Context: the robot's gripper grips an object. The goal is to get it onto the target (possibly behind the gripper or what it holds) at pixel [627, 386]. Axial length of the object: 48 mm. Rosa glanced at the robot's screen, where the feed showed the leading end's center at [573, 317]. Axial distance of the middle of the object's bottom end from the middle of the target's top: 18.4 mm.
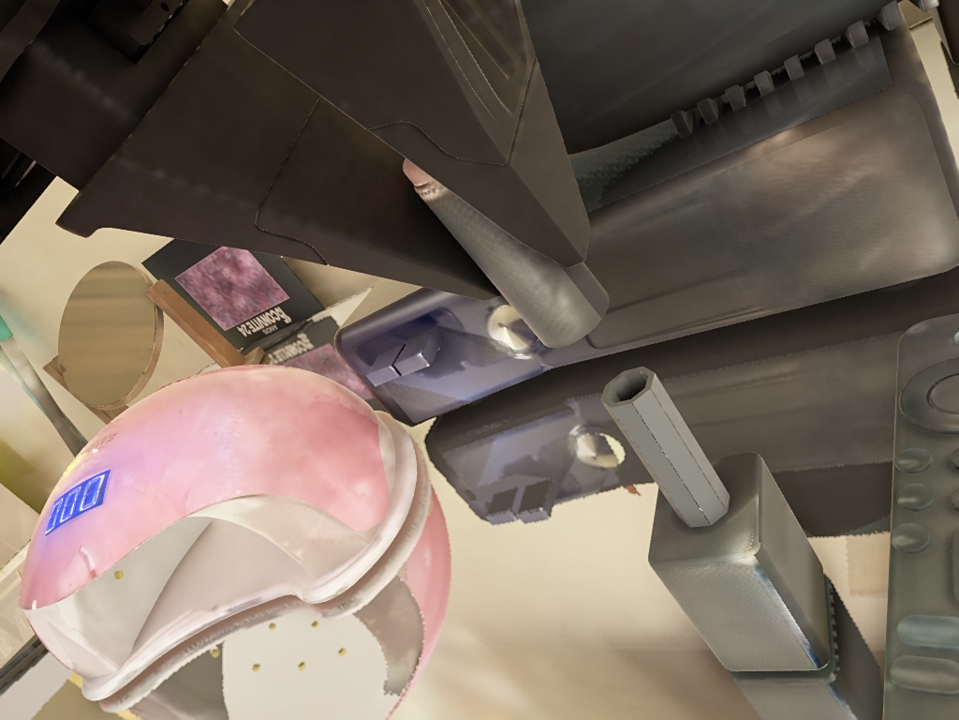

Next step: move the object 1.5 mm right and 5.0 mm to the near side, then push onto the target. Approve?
Not yet. Tilt the object's top 5 degrees right and 6 degrees to the far side, pivoting on its leading end. Then make that move, and guide it straight on.
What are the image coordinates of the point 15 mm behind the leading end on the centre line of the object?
[533, 267]
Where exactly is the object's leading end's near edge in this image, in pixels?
[585, 335]
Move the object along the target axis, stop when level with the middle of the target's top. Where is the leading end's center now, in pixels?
[614, 380]
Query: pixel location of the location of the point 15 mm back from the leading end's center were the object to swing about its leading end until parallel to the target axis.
[537, 261]
